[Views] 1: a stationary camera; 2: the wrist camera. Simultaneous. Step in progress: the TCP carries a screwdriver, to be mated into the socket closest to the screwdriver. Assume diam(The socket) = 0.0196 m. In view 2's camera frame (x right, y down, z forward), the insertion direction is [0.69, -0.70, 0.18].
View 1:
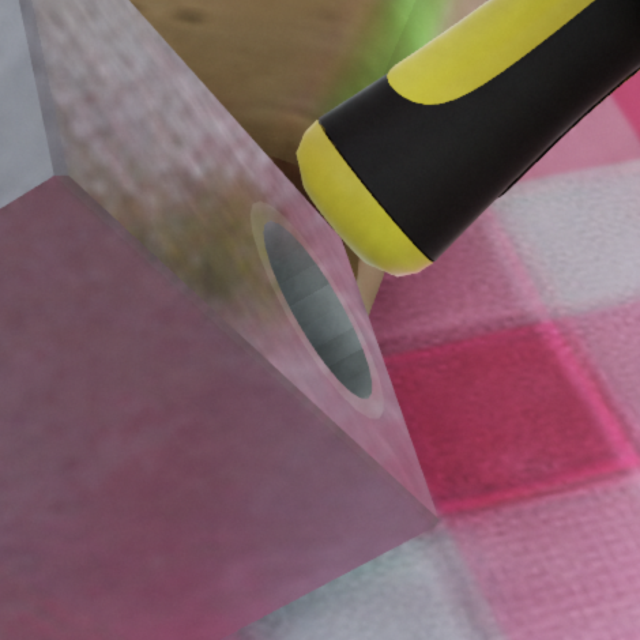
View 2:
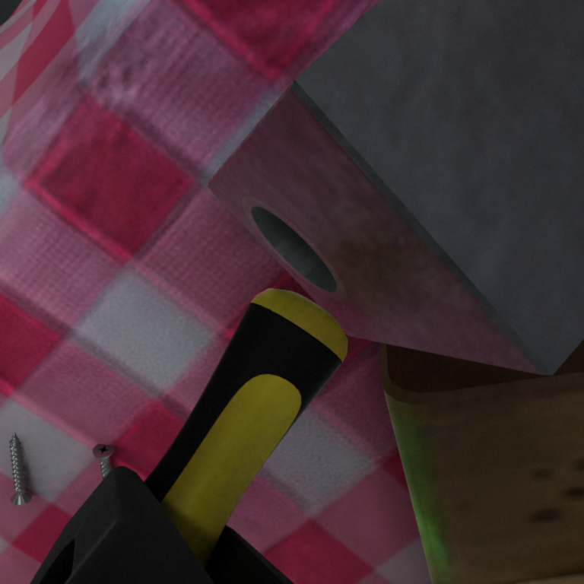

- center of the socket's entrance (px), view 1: (319, 309)
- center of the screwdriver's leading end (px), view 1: (336, 224)
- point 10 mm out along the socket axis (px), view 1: (407, 259)
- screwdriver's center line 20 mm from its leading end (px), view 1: (491, 96)
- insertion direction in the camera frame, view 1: [-0.86, 0.47, 0.20]
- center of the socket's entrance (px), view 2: (293, 250)
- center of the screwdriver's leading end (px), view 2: (312, 308)
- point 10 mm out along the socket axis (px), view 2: (251, 292)
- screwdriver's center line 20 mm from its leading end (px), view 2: (246, 409)
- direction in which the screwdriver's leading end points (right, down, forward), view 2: [0.54, -0.82, 0.18]
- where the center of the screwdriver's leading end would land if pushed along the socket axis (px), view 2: (329, 290)
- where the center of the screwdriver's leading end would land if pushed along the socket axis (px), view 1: (299, 245)
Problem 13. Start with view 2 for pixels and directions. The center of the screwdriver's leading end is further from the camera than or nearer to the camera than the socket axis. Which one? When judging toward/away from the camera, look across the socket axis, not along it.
further
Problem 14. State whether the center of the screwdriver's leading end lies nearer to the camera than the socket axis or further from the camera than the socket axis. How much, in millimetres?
2 mm further
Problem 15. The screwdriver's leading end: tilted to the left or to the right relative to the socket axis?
left
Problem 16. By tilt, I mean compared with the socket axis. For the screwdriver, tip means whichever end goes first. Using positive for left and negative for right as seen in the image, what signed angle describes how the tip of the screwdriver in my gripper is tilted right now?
11°
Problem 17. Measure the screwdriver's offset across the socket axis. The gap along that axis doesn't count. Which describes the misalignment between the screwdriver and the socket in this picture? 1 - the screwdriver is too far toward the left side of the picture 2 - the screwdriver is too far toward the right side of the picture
2
